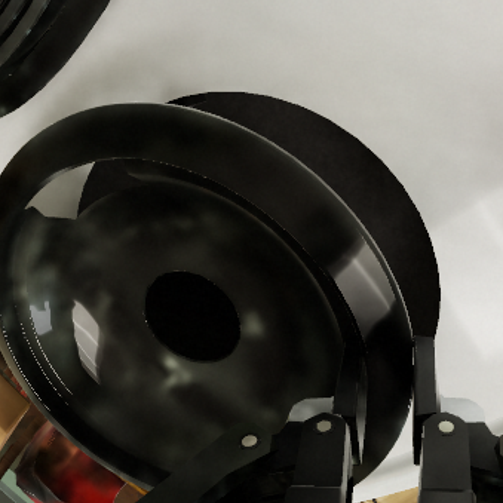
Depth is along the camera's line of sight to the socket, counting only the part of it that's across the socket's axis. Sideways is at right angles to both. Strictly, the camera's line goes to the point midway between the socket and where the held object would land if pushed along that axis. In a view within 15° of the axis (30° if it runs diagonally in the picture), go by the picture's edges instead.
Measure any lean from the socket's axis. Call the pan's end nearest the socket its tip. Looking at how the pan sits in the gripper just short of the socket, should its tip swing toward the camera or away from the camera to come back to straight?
Its tip should swing 4° toward the camera.

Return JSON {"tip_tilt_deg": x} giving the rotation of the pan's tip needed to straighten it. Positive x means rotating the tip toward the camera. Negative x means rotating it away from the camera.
{"tip_tilt_deg": 4}

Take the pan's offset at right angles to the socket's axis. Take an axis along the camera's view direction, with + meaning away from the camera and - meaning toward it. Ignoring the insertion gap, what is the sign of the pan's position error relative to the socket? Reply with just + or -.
+

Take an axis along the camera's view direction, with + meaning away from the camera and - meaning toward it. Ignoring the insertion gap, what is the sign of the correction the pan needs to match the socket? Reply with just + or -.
-

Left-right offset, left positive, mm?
10.3 mm
